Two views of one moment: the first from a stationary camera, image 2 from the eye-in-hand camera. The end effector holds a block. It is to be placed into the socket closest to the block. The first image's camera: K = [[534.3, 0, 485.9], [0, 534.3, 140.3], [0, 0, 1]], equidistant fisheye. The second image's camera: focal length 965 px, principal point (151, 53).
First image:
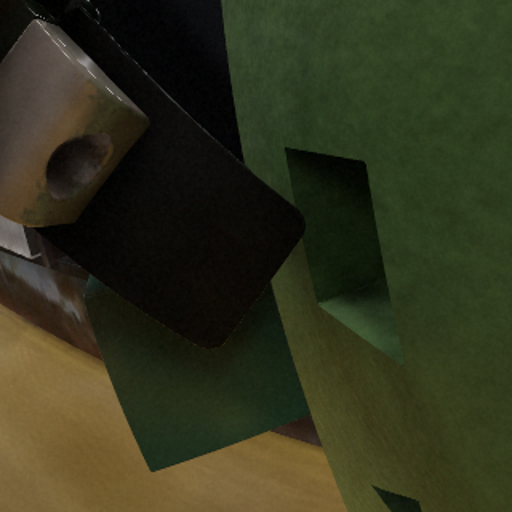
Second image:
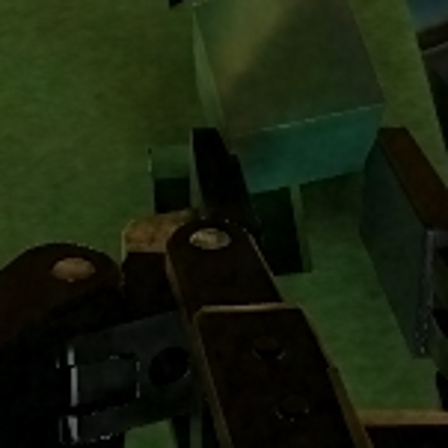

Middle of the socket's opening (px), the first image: (335, 248)
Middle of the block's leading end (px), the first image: (262, 317)
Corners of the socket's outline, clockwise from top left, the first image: (284, 146), (365, 161), (404, 367), (317, 304)
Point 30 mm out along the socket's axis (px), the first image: (133, 312)
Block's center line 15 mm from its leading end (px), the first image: (174, 344)
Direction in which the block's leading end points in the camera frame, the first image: [0.75, -0.17, 0.64]
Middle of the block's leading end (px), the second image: (277, 122)
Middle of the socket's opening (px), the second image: (227, 207)
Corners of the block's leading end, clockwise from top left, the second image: (194, 78), (323, 50), (366, 169), (227, 200)
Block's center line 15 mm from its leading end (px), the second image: (282, 82)
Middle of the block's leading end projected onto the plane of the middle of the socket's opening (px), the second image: (274, 149)
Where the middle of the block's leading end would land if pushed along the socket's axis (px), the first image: (322, 296)
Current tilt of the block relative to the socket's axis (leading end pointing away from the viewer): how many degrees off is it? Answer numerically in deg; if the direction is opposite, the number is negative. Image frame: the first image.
0
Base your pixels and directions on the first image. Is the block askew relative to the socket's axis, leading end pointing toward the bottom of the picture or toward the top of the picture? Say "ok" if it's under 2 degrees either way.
ok
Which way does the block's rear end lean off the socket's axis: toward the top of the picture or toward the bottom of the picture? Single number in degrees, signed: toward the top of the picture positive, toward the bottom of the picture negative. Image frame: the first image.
1
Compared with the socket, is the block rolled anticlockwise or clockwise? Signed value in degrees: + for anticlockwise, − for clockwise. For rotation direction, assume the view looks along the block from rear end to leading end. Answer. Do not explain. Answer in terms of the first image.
8
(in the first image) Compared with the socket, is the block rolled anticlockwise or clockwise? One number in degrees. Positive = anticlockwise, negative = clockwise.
8
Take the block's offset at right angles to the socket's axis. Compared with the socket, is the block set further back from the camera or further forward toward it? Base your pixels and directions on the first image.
Further back
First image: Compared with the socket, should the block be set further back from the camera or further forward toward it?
Further forward
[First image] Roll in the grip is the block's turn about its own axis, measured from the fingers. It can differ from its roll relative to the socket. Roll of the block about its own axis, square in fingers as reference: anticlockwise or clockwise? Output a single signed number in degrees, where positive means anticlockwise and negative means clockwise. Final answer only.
11
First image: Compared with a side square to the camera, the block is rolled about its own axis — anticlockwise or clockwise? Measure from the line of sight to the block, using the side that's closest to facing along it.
Clockwise
